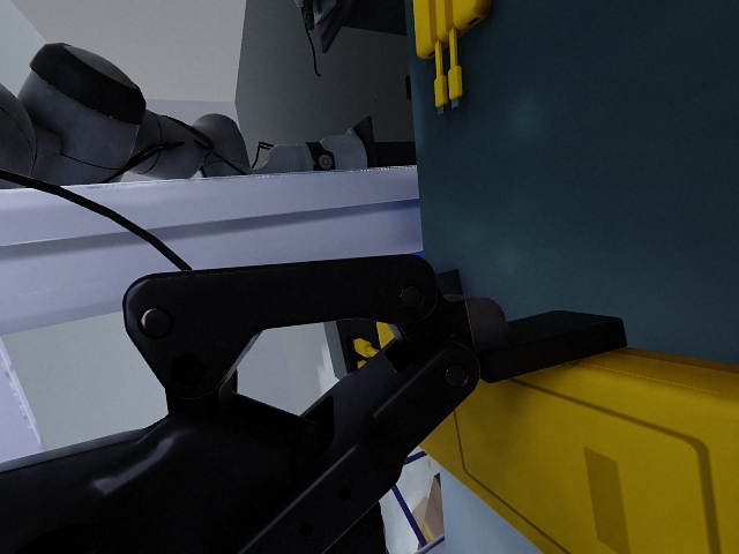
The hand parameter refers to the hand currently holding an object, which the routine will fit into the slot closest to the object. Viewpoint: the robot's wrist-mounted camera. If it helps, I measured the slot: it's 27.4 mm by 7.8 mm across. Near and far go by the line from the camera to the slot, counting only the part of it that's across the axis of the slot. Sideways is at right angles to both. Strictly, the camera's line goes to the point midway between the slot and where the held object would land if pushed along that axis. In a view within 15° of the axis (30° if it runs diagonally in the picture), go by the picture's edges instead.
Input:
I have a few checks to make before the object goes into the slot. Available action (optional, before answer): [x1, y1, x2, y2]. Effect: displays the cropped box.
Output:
[290, 270, 410, 390]
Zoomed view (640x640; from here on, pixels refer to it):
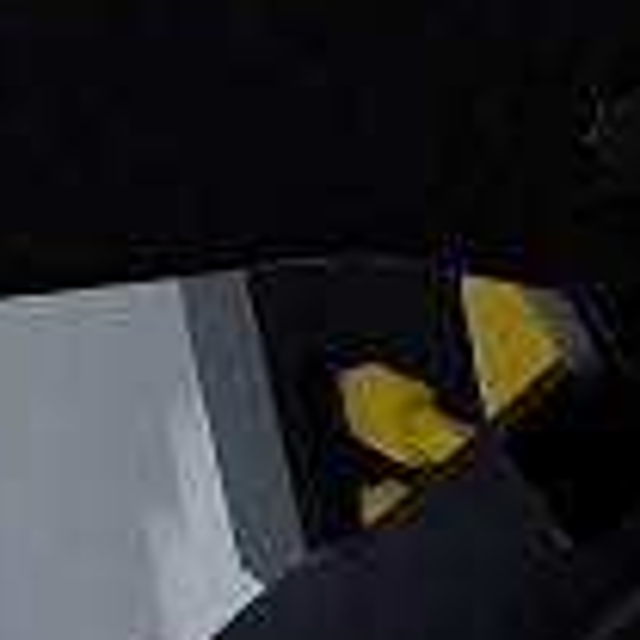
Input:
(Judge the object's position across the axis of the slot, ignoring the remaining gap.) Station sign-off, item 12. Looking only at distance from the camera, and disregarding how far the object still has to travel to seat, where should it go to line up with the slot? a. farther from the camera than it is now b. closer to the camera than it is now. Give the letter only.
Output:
a
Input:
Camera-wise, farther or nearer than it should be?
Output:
Nearer
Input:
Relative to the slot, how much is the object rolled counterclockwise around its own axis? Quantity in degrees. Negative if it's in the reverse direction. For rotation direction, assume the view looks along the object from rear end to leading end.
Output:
-1.0
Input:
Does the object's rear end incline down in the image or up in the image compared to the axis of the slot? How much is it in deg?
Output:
down, 1.3°
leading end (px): (354,448)
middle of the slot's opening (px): (339,444)
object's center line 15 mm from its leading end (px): (398,472)
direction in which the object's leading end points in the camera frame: [-0.42, 0.03, 0.91]
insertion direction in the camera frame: [-0.41, 0.06, 0.91]
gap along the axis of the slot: 12.2 mm
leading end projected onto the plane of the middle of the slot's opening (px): (322,433)
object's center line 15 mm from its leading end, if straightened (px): (397,469)
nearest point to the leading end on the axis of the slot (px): (371,460)
